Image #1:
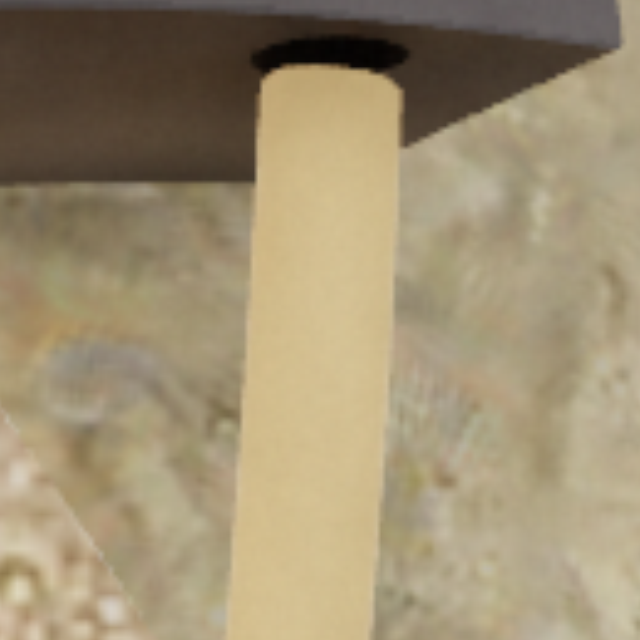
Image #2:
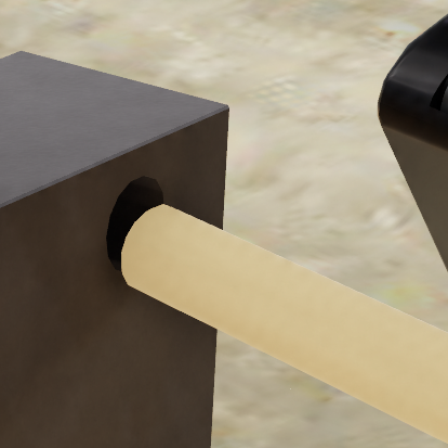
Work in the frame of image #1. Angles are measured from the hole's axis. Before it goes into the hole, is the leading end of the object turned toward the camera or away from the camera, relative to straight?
toward

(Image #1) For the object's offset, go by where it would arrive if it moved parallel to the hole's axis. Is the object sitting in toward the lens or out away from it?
out

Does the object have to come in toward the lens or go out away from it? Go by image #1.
in

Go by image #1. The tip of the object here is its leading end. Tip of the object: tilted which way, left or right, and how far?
5° to the right

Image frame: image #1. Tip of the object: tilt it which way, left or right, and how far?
5° to the left

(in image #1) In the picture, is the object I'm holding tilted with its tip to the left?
No
